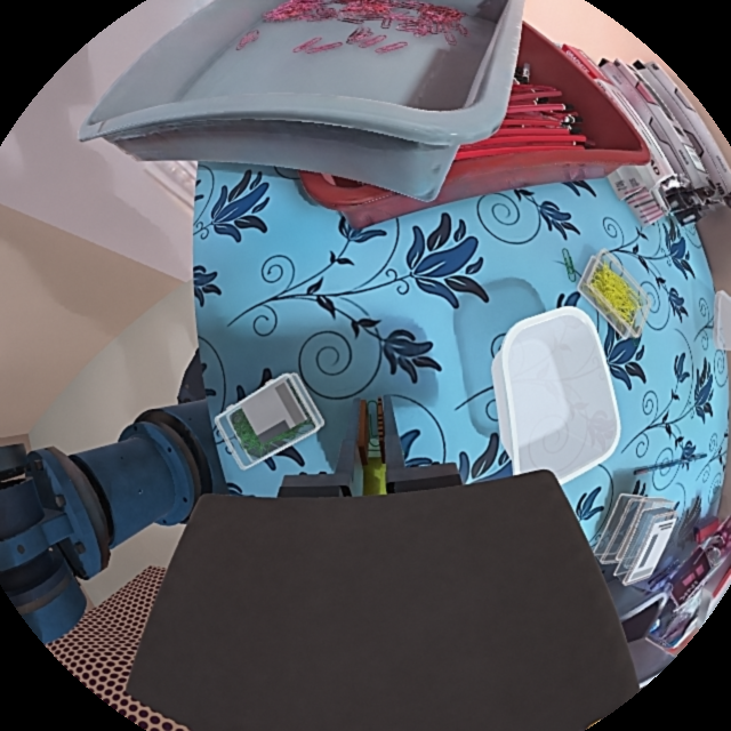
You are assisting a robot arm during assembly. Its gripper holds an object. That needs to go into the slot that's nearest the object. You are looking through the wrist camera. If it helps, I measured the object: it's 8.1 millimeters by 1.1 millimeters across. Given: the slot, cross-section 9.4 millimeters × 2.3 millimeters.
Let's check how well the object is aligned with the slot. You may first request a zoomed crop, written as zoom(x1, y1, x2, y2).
zoom(330, 360, 450, 480)
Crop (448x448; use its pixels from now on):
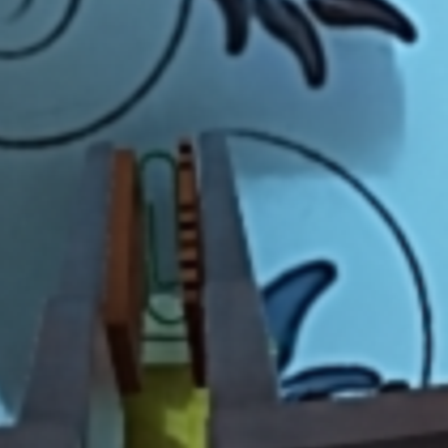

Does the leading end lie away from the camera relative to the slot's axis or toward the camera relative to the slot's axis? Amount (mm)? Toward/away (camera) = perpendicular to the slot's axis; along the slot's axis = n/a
Can't tell exactly from this view: probably between 3 mm toward and 8 mm away. A closer look or another angle would help.

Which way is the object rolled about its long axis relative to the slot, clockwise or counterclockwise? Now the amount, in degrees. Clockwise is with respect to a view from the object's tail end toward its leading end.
Hard to tell from this view: probably between 6 deg clockwise and 33 deg counterclockwise. A closer look or another angle would help.

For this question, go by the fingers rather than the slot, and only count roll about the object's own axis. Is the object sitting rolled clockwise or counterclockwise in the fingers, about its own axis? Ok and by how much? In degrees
Hard to tell from this view: somewhere between 30 deg clockwise and 10 deg counterclockwise. I'd look again from closer, or from another side.
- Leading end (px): (170, 325)
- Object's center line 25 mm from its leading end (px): (162, 177)
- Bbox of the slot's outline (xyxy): [130, 335, 189, 340]
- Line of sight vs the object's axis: 67 deg
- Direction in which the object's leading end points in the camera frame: [0.06, 0.99, 0.13]
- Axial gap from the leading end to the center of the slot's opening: 1 mm
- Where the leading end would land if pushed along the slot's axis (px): (170, 334)
